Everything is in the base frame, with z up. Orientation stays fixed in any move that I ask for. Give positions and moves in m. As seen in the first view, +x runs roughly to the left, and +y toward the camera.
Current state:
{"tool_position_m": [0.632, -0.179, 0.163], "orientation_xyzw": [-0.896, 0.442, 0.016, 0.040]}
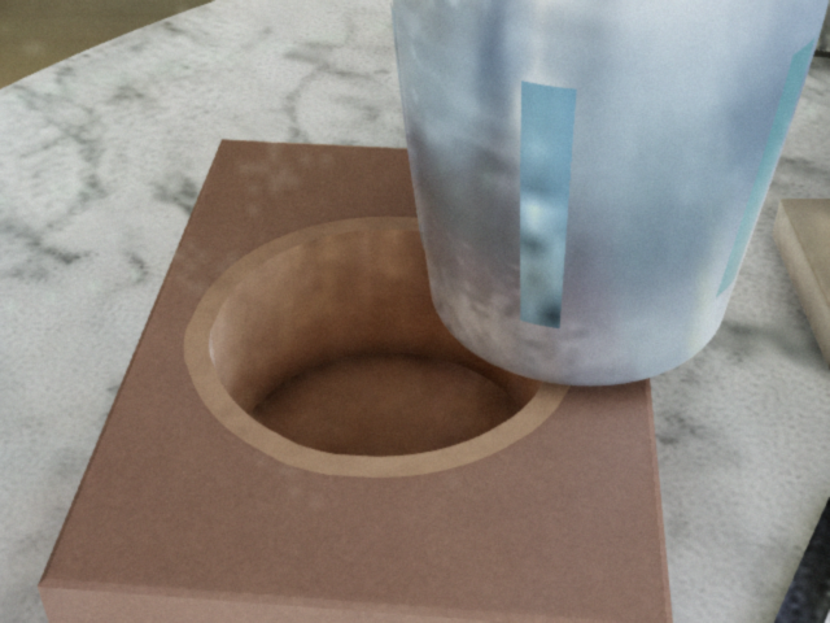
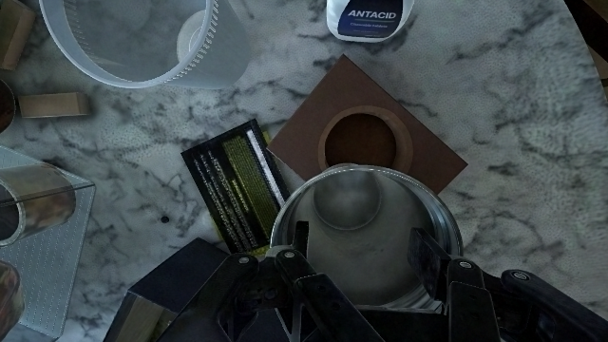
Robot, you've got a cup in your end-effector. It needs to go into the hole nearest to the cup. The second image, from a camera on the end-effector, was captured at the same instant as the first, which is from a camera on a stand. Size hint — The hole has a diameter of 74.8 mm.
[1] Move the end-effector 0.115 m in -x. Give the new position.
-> [0.517, -0.179, 0.163]
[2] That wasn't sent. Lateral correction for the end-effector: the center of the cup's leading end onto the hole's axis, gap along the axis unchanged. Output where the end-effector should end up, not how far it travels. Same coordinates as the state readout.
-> [0.673, -0.164, 0.163]
